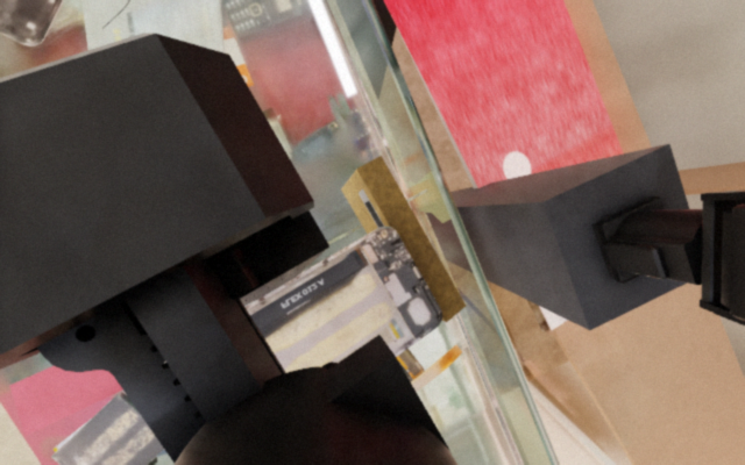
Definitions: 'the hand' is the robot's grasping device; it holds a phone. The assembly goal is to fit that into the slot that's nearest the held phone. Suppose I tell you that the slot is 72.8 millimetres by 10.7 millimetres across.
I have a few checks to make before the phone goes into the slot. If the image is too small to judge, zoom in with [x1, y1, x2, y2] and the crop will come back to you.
[220, 140, 540, 460]
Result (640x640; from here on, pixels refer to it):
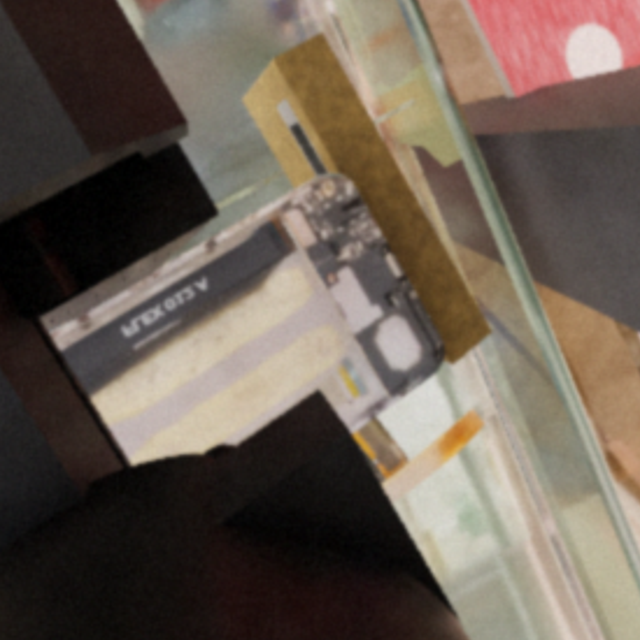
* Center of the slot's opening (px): (344, 212)
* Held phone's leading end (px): (395, 262)
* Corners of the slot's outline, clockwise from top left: (289, 127), (297, 121), (401, 300), (388, 296)
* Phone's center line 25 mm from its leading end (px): (326, 308)
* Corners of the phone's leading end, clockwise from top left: (342, 174), (349, 173), (449, 350), (439, 345)
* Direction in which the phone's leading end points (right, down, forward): [0.84, -0.50, 0.21]
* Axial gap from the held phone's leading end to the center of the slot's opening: 5 mm
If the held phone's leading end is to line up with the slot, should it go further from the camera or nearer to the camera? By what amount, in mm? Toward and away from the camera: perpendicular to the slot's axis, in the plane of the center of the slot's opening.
Unclear from this view: probably between 21 mm further and 32 mm further. A closer look or another angle would help.
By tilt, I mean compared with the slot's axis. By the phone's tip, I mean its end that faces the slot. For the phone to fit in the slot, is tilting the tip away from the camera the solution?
Yes
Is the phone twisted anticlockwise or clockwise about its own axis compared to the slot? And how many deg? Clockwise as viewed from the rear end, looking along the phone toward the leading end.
0°
